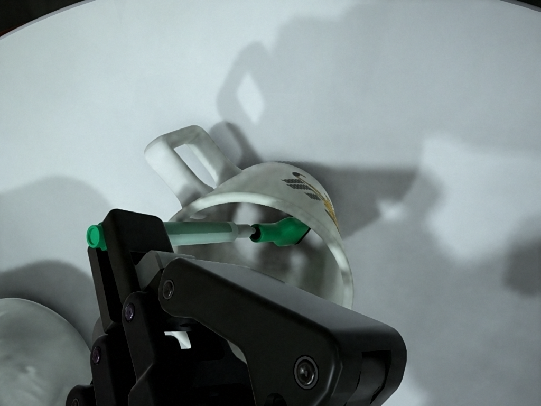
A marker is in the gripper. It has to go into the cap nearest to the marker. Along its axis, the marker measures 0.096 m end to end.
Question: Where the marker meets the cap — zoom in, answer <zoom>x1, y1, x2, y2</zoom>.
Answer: <zoom>200, 180, 300, 280</zoom>
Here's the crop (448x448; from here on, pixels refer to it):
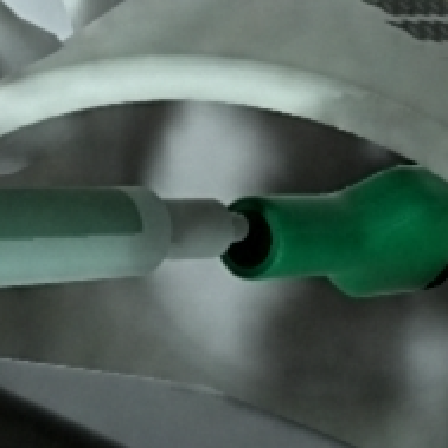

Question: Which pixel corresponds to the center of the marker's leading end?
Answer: (252, 226)

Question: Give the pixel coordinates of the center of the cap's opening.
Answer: (247, 238)

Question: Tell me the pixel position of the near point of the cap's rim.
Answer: (272, 237)

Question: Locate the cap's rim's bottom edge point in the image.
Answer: (249, 268)

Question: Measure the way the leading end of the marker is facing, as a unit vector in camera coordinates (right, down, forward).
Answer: [0.57, 0.03, 0.82]

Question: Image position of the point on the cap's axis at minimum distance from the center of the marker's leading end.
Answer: (243, 238)

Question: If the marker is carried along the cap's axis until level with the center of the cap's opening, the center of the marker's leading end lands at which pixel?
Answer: (256, 226)

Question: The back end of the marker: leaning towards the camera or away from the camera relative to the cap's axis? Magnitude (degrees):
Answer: 0 deg

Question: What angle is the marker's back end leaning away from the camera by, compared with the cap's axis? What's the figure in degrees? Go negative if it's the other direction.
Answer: 0

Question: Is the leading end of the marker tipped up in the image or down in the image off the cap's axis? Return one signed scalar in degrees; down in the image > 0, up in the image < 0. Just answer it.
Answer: 1

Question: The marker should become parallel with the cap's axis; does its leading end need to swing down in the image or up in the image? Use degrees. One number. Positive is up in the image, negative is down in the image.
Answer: 1

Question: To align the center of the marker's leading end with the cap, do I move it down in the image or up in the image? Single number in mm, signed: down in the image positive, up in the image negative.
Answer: 1.4

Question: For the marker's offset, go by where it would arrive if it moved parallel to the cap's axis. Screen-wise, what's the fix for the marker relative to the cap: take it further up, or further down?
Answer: Take it further down on the screen.

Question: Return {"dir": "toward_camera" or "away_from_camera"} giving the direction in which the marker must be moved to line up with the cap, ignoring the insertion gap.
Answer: {"dir": "away_from_camera"}
